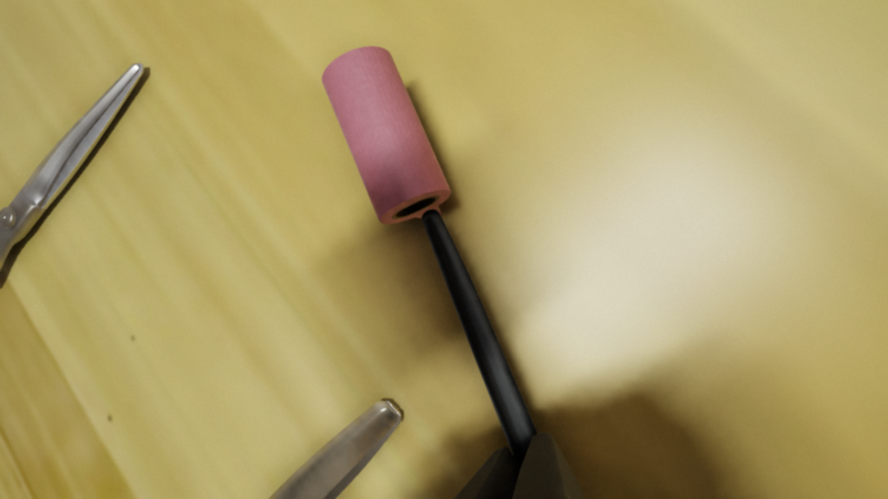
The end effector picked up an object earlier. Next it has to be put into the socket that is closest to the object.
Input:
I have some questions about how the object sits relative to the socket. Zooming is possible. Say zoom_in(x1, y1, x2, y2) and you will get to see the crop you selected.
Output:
zoom_in(330, 150, 540, 360)
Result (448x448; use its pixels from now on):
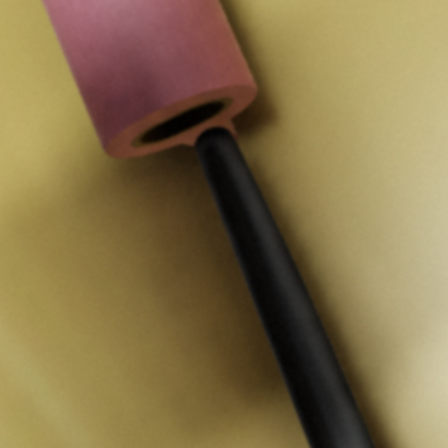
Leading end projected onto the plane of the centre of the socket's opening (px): (202, 115)
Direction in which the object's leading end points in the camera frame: [-0.37, -0.91, 0.16]
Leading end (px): (208, 129)

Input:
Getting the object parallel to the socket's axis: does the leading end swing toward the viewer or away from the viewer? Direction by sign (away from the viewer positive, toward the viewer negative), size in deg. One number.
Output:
-1
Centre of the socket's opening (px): (182, 122)

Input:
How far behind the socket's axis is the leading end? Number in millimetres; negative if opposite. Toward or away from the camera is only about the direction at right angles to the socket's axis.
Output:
0.5
